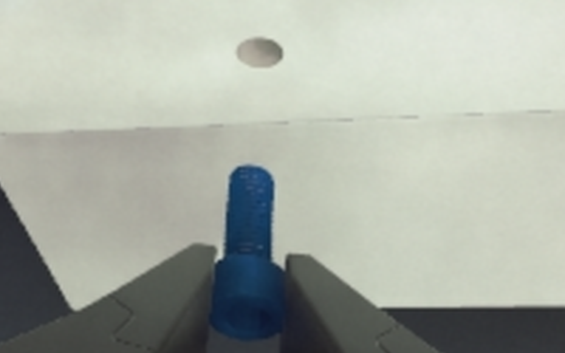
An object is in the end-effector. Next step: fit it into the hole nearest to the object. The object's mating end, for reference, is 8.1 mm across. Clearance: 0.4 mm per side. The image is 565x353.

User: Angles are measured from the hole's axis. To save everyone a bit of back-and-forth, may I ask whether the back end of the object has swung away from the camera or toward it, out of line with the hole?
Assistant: Toward
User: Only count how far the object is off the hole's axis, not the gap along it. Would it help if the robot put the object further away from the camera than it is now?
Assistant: No
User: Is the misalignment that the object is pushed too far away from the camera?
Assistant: Yes
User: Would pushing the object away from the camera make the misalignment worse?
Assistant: Yes
